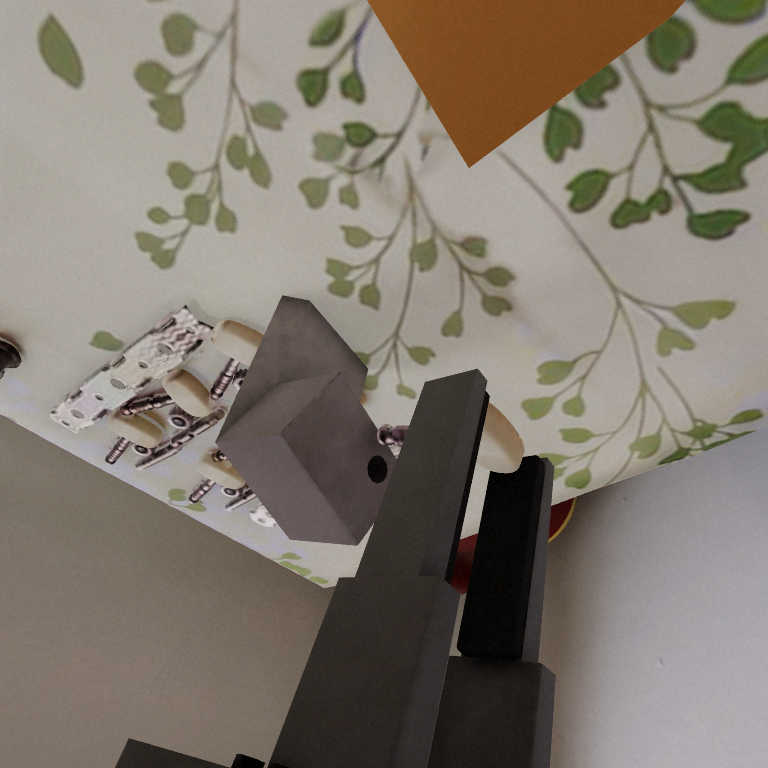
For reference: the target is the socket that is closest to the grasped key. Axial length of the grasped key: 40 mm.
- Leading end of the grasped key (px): (383,435)
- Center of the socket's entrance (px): (377,469)
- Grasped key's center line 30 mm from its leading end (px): (476,435)
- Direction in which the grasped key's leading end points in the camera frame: [-0.71, 0.06, 0.70]
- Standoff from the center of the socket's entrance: 0.0009 m
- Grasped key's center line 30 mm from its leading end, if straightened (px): (475,426)
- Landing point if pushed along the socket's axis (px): (381,435)
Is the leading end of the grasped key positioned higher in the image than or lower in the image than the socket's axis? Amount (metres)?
Higher, 0.0088 m
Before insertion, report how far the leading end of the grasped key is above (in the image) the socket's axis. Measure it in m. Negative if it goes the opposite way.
+0.0088
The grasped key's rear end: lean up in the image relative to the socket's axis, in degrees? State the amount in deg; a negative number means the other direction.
-4
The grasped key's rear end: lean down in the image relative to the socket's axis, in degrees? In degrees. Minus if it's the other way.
+4
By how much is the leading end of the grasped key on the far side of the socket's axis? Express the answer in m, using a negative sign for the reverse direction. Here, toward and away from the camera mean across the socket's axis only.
+0.0021
